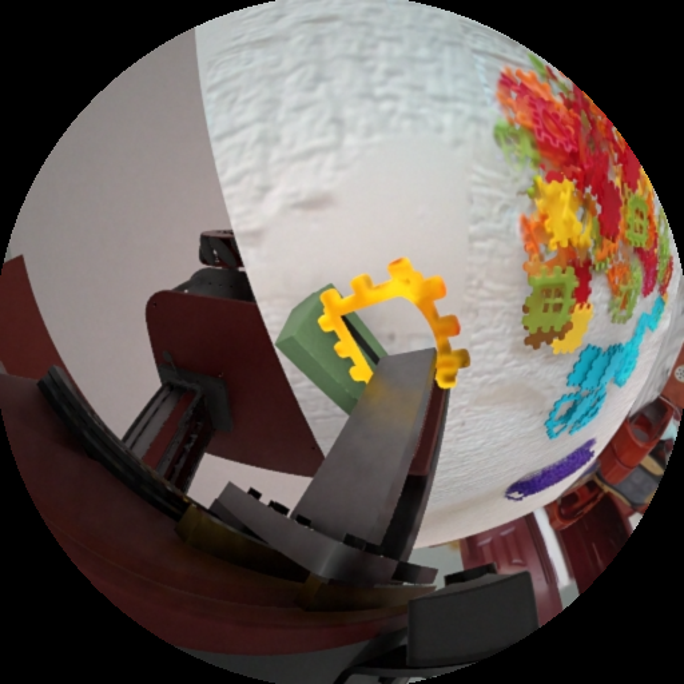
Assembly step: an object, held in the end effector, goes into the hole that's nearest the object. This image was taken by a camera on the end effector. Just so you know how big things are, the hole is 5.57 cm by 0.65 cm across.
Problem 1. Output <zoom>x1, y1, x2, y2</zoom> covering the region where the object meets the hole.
<zoom>130, 130, 520, 520</zoom>
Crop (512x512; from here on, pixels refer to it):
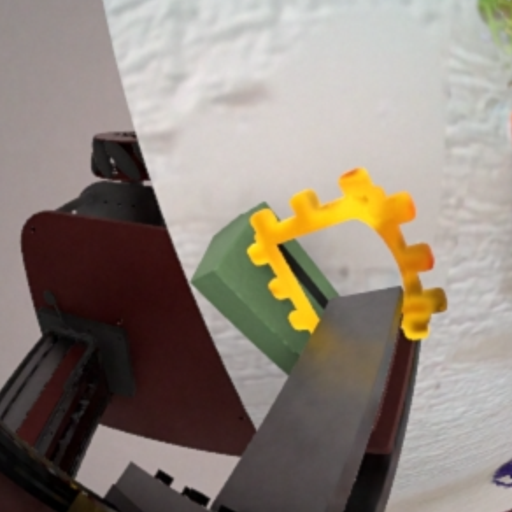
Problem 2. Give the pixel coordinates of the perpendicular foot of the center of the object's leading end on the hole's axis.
(325, 279)
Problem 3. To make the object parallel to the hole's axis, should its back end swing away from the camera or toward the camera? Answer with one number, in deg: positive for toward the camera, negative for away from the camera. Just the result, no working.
-0.1
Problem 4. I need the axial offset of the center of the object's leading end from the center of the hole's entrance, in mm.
9 mm
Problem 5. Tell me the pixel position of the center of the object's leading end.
(273, 290)
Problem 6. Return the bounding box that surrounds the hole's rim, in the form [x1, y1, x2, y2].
[269, 234, 342, 326]
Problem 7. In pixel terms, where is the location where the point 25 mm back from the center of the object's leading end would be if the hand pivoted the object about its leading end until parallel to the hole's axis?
(334, 269)
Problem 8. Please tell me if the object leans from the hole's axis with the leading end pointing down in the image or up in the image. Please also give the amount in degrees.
Up, 4.9 degrees
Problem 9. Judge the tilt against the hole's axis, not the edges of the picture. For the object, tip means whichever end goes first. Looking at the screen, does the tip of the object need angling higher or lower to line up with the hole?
Lower
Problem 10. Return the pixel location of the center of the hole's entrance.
(309, 284)
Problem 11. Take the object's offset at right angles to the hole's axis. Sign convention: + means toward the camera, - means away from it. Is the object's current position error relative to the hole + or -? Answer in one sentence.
The error is +.
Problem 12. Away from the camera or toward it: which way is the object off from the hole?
toward
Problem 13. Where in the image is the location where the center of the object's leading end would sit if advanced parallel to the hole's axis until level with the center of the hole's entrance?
(256, 296)
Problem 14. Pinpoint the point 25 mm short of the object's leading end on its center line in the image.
(336, 276)
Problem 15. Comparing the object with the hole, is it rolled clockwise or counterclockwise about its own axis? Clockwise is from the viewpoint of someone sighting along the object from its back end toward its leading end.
Clockwise
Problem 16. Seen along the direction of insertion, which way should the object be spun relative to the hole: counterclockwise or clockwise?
It should be spun counterclockwise.
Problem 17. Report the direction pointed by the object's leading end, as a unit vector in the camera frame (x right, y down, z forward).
[-0.75, 0.19, 0.64]
